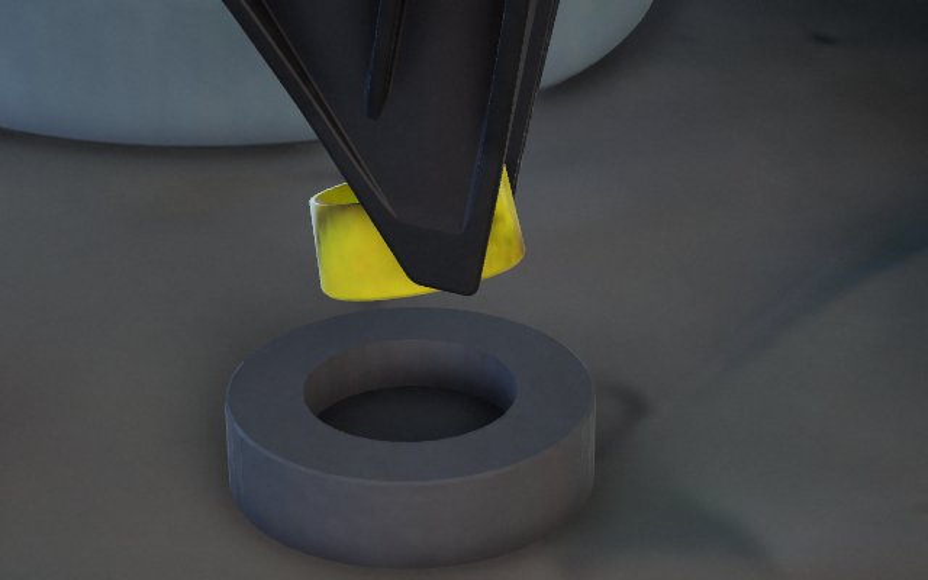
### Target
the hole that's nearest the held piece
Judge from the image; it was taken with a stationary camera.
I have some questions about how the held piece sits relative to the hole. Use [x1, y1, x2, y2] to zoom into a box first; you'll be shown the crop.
[110, 50, 640, 580]
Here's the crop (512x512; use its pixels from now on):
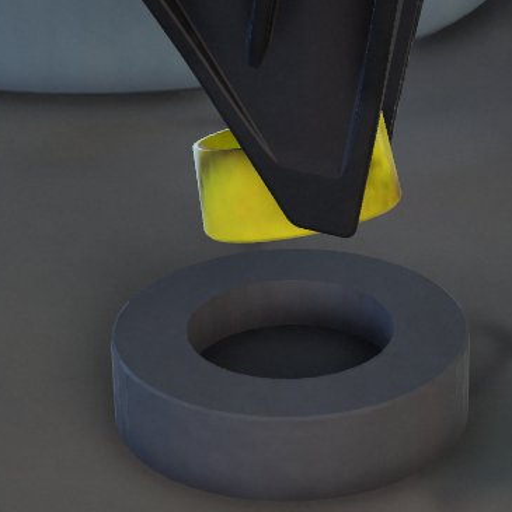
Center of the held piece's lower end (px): [304, 217]
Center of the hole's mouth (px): [290, 327]
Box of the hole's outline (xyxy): [186, 279, 393, 378]
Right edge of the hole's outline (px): [394, 325]
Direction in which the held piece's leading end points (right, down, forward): [0.18, 0.96, 0.19]
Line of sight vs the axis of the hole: 61 deg
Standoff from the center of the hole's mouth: 29.4 mm
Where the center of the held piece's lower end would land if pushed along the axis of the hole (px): [306, 350]

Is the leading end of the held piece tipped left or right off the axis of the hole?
Right

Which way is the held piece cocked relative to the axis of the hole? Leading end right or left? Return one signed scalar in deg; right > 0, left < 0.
9

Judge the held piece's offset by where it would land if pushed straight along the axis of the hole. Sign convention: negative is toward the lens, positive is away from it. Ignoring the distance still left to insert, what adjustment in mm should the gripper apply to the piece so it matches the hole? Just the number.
9.7

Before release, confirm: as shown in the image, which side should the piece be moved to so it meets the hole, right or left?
Left

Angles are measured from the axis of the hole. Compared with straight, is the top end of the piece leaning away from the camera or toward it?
Away

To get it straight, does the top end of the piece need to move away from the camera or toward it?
Toward
